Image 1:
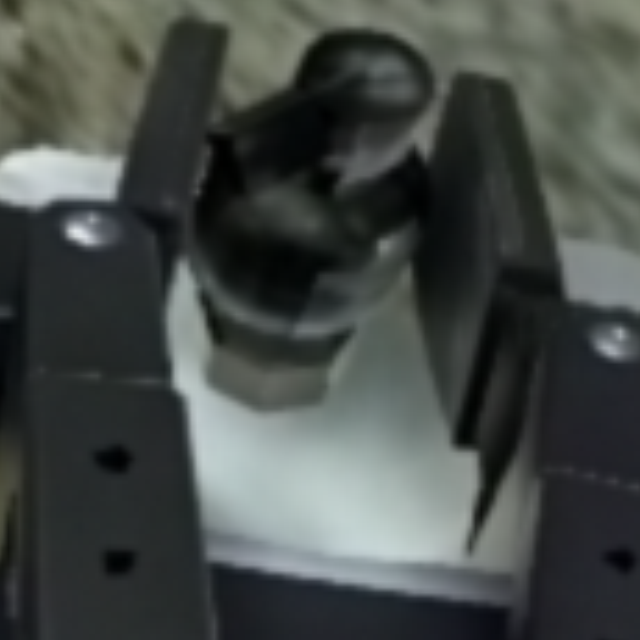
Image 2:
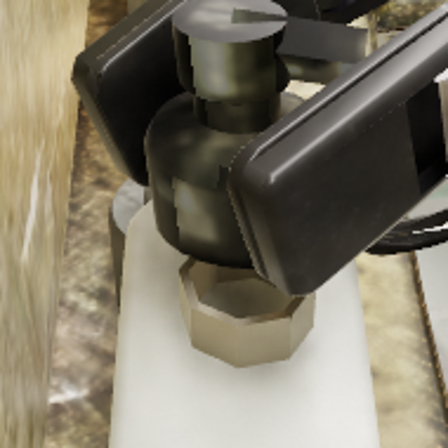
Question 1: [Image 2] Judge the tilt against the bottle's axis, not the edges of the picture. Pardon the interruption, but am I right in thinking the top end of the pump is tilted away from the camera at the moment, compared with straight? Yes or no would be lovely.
Yes
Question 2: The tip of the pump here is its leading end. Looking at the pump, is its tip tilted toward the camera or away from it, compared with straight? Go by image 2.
toward
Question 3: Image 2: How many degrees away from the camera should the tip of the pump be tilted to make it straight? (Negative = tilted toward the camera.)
6.2°
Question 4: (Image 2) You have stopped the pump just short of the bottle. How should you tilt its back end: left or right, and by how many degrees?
Right, 4.2°
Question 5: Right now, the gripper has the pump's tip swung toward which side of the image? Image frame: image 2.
Right
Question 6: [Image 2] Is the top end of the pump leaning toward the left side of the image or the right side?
Left side
